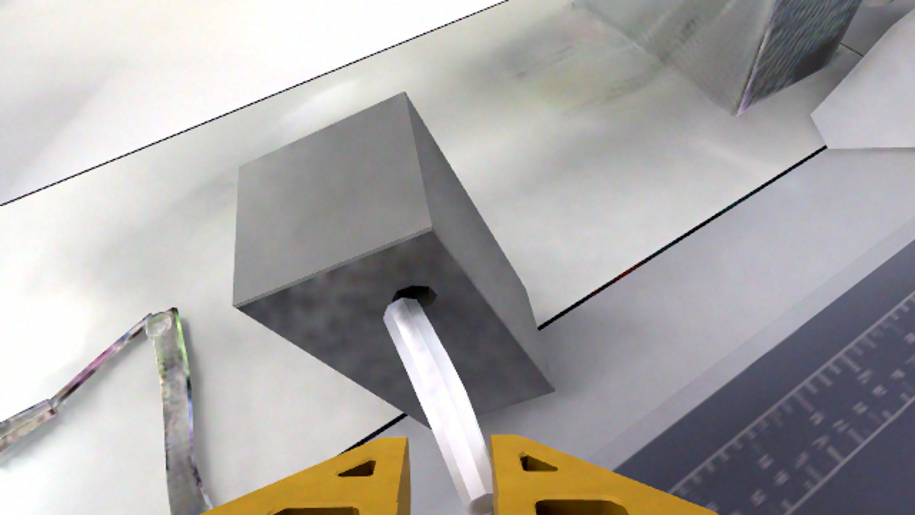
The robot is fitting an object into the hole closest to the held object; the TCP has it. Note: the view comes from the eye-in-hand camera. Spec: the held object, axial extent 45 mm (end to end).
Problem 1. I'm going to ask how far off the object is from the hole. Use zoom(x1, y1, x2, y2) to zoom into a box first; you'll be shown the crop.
zoom(250, 220, 520, 490)
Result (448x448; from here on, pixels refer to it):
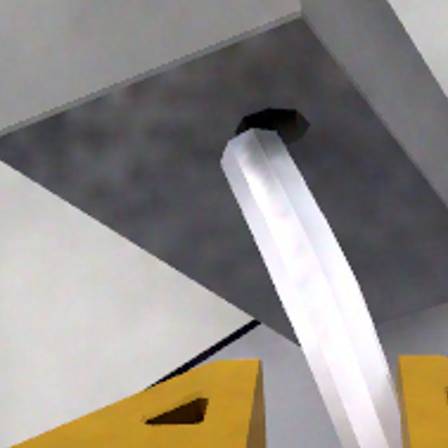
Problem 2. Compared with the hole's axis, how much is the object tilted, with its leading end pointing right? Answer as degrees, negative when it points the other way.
-11.4
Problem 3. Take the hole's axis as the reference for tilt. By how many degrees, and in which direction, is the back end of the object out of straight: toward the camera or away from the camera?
19.8°, toward the camera
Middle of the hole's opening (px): (272, 128)
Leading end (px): (253, 155)
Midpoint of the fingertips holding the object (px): (330, 388)
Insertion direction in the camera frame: [-0.18, -0.80, 0.57]
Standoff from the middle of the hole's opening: 3.4 mm
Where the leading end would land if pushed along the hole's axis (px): (250, 132)
